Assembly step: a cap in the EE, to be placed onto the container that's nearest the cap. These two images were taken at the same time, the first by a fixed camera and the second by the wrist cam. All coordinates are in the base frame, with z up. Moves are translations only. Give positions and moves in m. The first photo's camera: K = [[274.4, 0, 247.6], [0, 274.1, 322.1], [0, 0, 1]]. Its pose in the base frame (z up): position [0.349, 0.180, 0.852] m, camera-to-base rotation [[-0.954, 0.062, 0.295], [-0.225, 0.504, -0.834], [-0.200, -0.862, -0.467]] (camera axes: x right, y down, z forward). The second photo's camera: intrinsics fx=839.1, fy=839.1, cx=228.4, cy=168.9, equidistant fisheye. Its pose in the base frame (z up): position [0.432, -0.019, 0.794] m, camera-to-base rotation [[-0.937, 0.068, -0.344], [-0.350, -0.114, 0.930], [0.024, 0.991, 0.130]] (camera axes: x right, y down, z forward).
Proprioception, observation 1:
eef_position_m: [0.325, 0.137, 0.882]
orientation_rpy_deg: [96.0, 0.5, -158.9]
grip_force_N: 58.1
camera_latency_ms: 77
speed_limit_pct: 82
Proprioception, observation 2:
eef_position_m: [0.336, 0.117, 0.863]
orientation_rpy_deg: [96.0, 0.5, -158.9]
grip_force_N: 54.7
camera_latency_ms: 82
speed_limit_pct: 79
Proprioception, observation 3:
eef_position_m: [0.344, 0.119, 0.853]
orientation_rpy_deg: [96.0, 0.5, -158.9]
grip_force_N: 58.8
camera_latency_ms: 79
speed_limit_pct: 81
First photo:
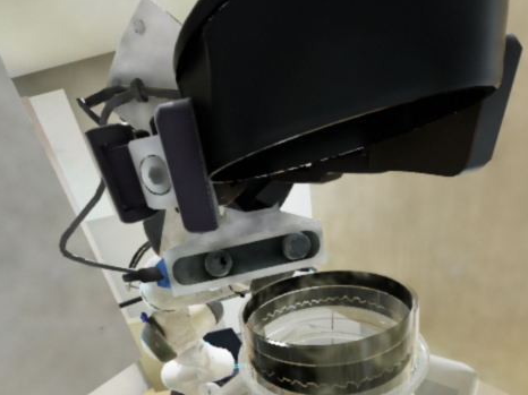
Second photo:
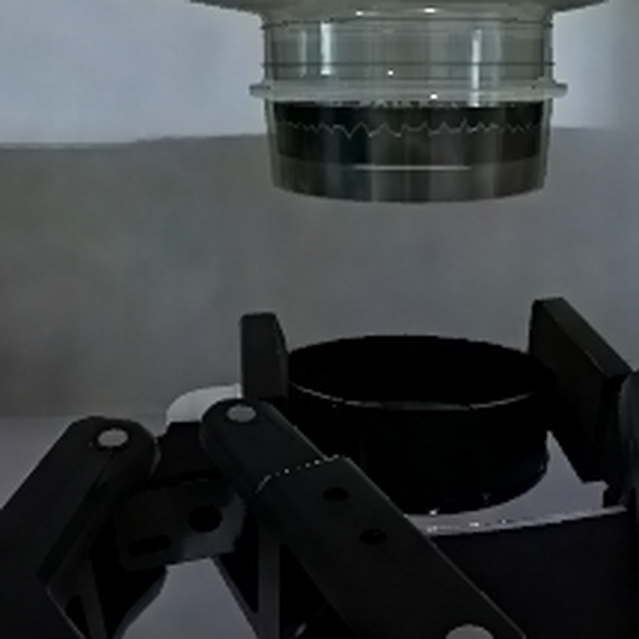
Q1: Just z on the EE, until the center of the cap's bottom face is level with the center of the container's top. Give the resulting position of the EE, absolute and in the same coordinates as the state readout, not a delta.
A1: [0.344, 0.119, 0.816]

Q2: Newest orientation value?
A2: [96.0, 0.5, -158.9]

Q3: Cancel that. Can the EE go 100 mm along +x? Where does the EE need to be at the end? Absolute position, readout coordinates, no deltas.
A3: [0.444, 0.119, 0.853]
